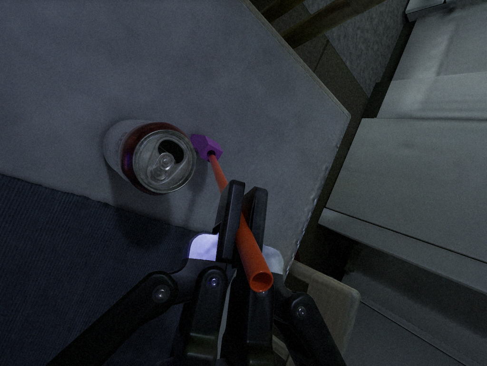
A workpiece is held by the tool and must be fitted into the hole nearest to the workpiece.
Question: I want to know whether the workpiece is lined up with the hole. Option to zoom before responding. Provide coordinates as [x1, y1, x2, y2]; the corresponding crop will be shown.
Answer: [160, 120, 260, 220]
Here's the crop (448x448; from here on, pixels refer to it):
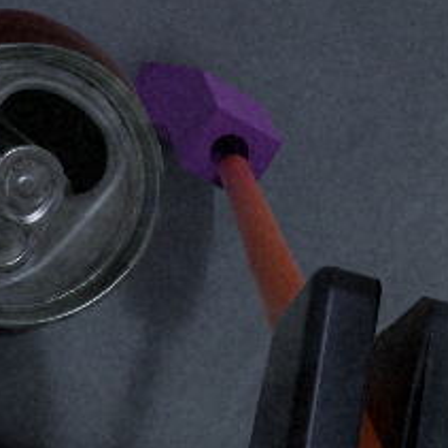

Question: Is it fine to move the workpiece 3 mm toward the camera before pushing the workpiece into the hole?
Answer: Not yet. Swing the workpiece's rear end 13° away from the camera, pivoting on its leading end. Then make that move, and push it straight in.

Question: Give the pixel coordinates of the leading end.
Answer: (233, 169)

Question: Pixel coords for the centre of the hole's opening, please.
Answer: (229, 153)

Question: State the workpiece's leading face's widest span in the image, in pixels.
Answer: 30 px

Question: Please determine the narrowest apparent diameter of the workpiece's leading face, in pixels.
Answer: 30 px

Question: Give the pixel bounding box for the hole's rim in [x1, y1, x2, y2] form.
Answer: [209, 134, 249, 171]

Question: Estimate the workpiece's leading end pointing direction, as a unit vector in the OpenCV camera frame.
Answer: [-0.19, -0.27, 0.95]

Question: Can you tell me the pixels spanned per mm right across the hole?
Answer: 3.8

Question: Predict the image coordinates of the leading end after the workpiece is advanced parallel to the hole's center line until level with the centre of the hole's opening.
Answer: (231, 163)
